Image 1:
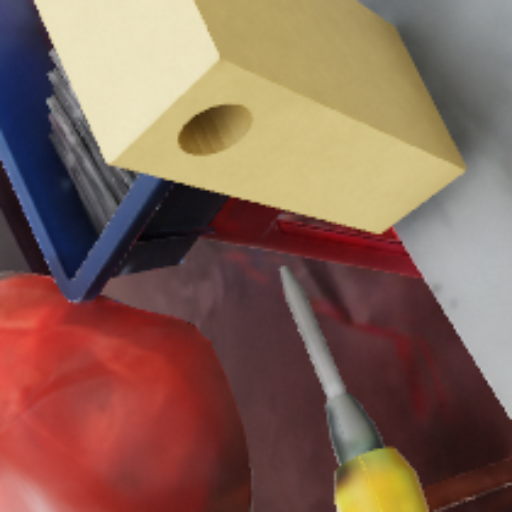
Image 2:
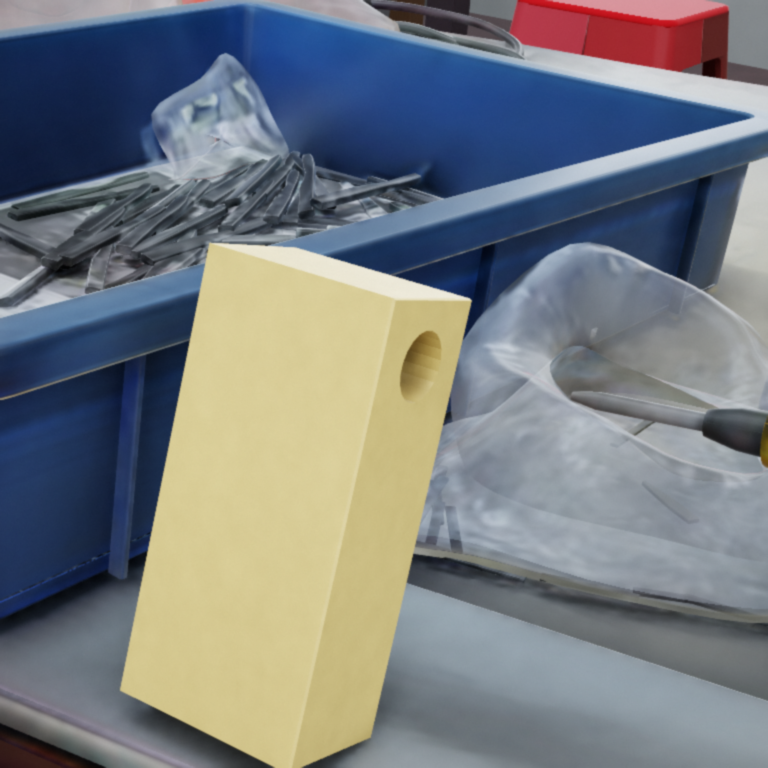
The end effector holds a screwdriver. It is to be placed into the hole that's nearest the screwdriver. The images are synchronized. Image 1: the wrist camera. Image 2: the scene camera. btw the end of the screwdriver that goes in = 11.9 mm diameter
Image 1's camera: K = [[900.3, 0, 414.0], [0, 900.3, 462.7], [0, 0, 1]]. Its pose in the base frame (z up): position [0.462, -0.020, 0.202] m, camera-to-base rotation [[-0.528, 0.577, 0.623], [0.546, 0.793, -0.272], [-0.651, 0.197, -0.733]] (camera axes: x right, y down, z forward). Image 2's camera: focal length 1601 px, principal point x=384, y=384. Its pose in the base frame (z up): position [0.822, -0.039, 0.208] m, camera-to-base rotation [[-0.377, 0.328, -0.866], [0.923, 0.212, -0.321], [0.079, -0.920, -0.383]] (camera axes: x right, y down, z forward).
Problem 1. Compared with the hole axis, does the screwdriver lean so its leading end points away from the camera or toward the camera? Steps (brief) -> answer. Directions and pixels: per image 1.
If it were straight, the screwdriver would be seen about 68° from end-on
It's seen about 62° from end-on
Its tail end leans 68 - 62 = 6° toward the camera, so its leading end points away from the camera
Answer: away
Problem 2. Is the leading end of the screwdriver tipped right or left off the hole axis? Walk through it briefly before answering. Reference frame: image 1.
Leading end at x=284, y=268
30 mm back along its center line: x=347, y=419
If it were straight, that would be at x=355, y=420
The difference has a component of 7.1 px left
At about 5.94 px/mm, that's 7.1 / 5.94 = 1.2 mm
Its tail end leans asin(1.2 / 30) = 2° that way, so its leading end points right
Answer: right
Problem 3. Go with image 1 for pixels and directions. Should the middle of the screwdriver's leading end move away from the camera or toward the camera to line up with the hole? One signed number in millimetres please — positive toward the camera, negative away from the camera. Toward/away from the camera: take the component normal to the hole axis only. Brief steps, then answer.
Image 1: leading end at x=284, y=268, hole at x=215, y=130
Image 2: leading end at x=572, y=396, hole at x=421, y=367
Let g be the gap along the axis, d the offset away from image 1's camera, and s the offset to the right in image 1
s ≈ 0.6 mm
In image 1 it looks 24.6 mm out along the axis: 0.86 g + 0.52 d = 24.6
In image 2 it looks -3.5 mm across the axis (down is positive): 0.94 d + 0.34 s = -3.5
Solving: g = 31.0 mm, d = -3.9 mm
Answer: -3.9
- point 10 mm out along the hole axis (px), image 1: x=237, y=176
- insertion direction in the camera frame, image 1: [-0.43, -0.89, 0.14]
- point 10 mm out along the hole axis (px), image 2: x=464, y=381
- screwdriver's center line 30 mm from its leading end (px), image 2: x=727, y=426
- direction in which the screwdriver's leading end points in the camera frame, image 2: [-0.85, -0.18, 0.50]
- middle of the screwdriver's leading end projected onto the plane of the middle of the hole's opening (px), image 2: x=431, y=351
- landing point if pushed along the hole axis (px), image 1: x=213, y=117
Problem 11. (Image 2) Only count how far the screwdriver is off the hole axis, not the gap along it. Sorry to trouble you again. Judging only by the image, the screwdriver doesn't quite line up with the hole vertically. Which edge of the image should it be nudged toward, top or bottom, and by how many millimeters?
Bottom, 3.5 mm
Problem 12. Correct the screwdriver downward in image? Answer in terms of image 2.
Yes
